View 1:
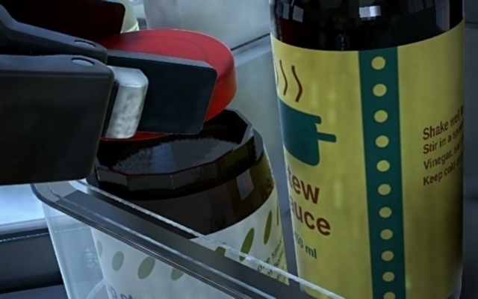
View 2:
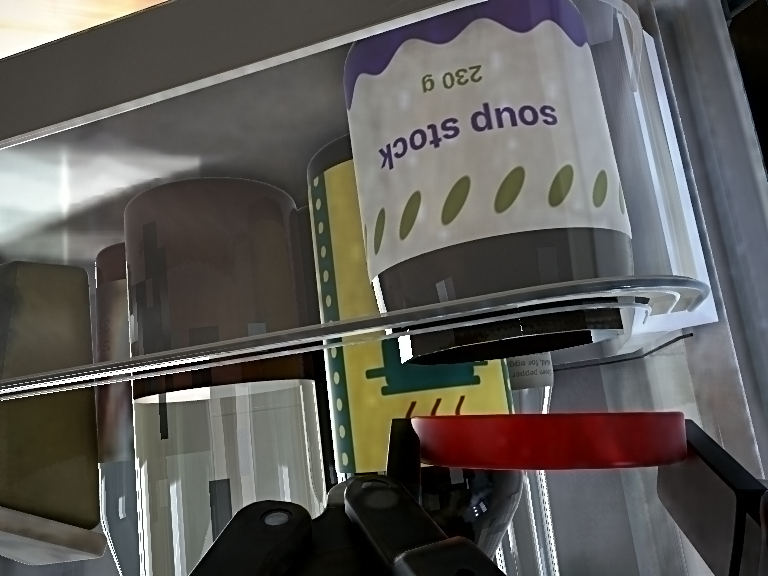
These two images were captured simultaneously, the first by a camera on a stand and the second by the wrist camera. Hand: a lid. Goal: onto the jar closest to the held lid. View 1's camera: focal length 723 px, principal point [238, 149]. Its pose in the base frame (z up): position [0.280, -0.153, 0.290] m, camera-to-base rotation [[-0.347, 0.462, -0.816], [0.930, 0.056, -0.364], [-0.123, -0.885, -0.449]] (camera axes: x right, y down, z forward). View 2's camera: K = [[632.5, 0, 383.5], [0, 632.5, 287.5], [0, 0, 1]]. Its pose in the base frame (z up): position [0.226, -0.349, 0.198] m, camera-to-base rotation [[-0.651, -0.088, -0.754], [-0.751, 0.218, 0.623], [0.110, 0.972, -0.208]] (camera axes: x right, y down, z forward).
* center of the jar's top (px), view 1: [170, 135]
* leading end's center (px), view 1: [143, 93]
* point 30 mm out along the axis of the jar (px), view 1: [155, 55]
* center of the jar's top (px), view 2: [511, 350]
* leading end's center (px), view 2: [540, 414]
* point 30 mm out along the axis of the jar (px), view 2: [529, 469]
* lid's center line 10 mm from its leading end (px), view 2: [543, 456]
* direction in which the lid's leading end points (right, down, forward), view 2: [-0.02, -0.98, 0.20]
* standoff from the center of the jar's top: 16.8 mm
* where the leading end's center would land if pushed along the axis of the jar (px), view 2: [530, 346]
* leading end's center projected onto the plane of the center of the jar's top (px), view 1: [152, 137]

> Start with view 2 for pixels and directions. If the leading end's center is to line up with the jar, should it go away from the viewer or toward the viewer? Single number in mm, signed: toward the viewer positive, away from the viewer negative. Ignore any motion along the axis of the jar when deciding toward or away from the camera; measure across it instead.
-4.6

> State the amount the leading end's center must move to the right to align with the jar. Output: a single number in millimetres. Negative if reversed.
-4.7

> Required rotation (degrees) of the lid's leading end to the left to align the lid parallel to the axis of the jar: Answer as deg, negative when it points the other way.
5.3

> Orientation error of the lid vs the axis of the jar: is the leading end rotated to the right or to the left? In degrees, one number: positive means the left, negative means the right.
-5.3

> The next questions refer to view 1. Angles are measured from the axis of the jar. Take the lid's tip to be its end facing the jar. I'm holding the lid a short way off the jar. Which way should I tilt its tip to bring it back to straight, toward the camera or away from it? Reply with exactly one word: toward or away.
toward

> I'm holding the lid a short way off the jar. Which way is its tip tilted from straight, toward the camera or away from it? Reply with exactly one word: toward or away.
away
